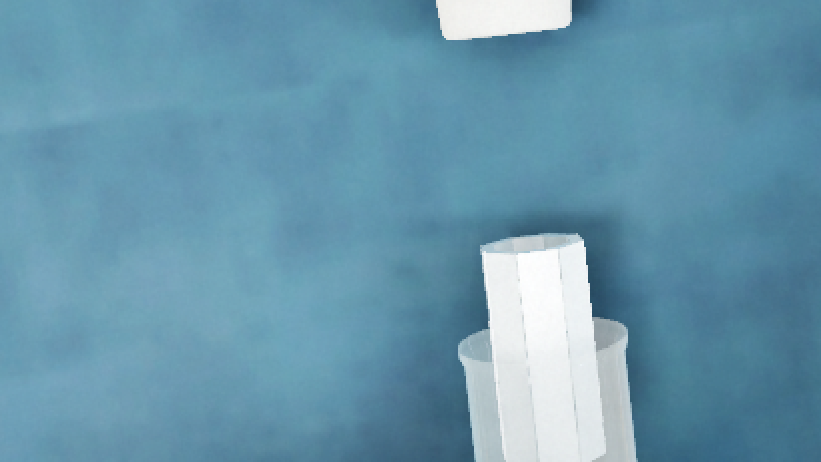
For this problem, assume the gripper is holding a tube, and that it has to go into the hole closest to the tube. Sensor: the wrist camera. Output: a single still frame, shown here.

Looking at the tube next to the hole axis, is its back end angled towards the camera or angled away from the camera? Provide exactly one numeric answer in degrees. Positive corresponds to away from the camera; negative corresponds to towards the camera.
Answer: -1
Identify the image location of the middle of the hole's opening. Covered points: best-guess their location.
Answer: [507, 33]
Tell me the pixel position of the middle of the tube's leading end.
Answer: [531, 243]
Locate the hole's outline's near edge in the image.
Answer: [507, 34]
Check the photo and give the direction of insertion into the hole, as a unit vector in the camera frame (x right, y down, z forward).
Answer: [-0.11, -0.99, -0.07]
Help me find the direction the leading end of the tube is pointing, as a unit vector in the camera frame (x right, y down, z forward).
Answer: [-0.11, -0.99, -0.05]
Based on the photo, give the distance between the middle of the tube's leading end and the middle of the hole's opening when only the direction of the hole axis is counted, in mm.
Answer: 24.2 mm
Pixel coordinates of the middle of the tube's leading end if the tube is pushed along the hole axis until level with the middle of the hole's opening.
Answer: [507, 33]
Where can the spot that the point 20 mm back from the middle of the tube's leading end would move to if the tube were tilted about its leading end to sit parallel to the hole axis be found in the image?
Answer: [550, 413]
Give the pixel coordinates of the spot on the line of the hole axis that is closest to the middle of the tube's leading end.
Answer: [531, 243]
